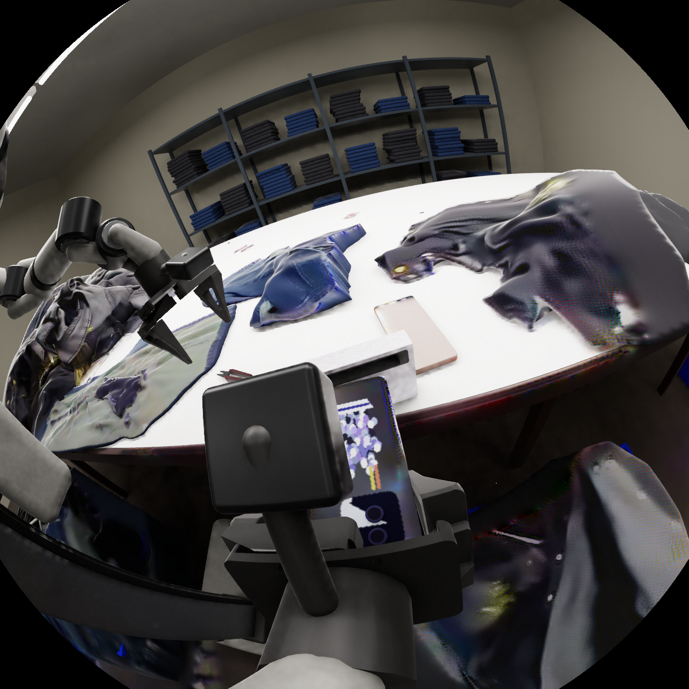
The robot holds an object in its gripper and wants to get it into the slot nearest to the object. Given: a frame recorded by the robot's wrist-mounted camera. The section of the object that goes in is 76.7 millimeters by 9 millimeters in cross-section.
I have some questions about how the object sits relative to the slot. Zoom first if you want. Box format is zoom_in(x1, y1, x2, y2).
zoom_in(190, 220, 520, 550)
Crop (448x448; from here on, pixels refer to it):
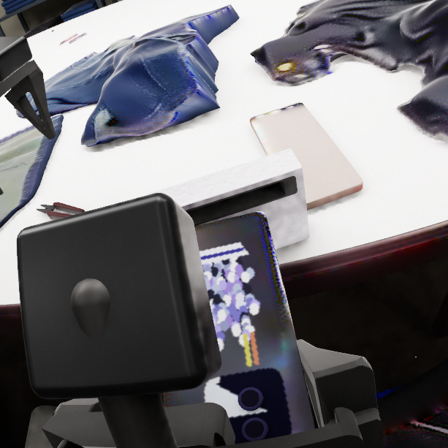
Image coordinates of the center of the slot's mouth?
(230, 205)
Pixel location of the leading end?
(213, 225)
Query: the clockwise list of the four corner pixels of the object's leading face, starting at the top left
(163, 232), (261, 209), (263, 217), (167, 239)
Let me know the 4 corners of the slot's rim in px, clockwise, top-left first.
(172, 216), (283, 180), (285, 195), (178, 229)
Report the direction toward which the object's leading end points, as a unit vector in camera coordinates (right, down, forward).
[-0.08, -0.65, 0.76]
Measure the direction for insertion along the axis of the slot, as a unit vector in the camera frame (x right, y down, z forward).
[-0.18, -0.59, 0.79]
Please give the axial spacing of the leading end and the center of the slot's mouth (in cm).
0.63
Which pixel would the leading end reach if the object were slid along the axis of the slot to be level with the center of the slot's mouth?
(211, 219)
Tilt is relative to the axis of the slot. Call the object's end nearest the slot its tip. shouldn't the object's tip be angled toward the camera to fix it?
no
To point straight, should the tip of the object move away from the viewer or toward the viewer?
away
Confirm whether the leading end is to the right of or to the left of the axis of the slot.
left
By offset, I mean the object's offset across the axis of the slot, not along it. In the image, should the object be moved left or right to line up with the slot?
Right
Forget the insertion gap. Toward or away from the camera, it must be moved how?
Toward the camera
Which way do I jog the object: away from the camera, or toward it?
toward
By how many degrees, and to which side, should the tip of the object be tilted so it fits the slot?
6.1° to the left
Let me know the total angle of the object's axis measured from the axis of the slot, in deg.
6.6
